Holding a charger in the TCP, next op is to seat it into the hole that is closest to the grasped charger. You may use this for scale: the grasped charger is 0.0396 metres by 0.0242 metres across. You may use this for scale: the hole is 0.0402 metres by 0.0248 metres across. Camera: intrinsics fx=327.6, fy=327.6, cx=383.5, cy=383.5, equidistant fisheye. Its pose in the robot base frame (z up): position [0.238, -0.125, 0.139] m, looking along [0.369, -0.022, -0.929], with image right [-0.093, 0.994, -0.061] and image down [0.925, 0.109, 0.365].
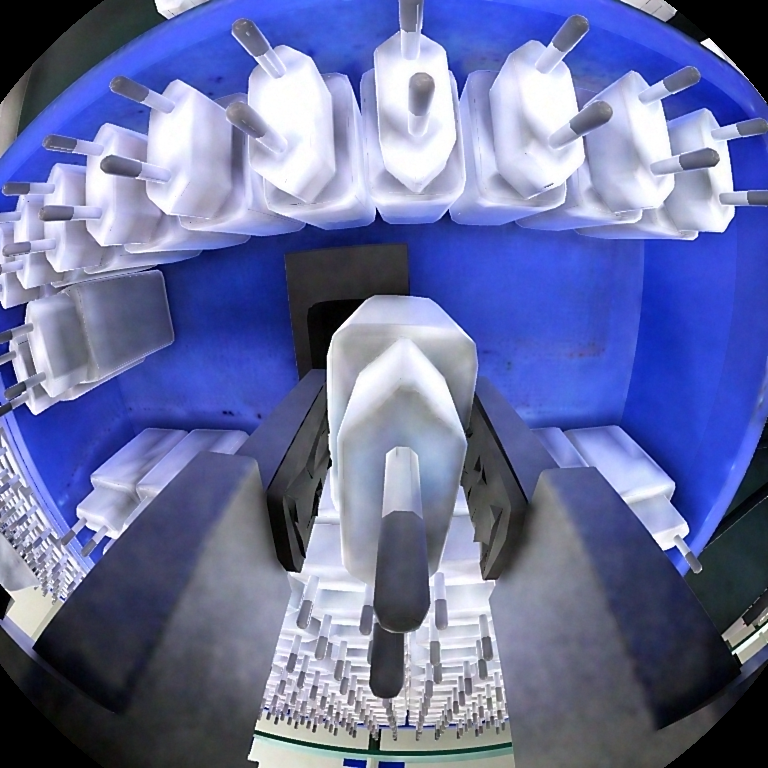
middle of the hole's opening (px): x=347, y=359
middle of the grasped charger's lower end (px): x=398, y=356
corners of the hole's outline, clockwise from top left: x=305, y=302, x=381, y=297, x=387, y=413, x=318, y=414
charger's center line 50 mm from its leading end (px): x=397, y=430
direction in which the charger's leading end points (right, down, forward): [0.04, -0.35, 0.94]
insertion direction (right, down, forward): [0.06, -0.37, 0.93]
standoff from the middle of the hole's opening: 0.8 mm
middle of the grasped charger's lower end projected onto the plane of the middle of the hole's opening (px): x=398, y=355
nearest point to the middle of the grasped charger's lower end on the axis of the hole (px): x=346, y=360

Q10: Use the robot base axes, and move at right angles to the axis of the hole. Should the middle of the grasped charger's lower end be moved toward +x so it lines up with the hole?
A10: yes

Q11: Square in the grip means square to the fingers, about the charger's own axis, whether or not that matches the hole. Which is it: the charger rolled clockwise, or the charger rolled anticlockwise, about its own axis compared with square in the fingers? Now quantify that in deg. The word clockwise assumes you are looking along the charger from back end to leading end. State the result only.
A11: clockwise, 1 degree

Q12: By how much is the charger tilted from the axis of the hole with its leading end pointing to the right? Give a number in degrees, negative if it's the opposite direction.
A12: -1

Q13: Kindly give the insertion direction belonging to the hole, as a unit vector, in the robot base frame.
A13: [0.00, 0.00, -1.00]

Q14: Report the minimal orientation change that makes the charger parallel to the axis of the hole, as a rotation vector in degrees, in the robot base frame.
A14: [1, 1, 0]

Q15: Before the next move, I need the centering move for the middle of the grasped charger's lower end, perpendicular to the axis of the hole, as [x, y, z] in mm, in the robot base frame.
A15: [3.3, -16.8, 0.0]

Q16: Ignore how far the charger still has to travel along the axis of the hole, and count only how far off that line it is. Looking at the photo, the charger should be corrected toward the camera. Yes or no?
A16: No

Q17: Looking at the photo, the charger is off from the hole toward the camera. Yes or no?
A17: Yes

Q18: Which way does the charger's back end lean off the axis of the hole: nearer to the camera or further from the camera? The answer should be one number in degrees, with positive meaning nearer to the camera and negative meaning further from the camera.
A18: 1

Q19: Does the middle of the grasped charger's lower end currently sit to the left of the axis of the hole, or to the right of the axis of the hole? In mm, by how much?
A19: right, 15.7 mm

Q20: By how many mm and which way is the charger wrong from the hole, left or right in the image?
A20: 15.7 mm right

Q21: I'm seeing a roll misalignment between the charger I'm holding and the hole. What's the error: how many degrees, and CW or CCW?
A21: 6° CW

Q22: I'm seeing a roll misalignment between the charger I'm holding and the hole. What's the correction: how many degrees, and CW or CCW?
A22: 6° CCW
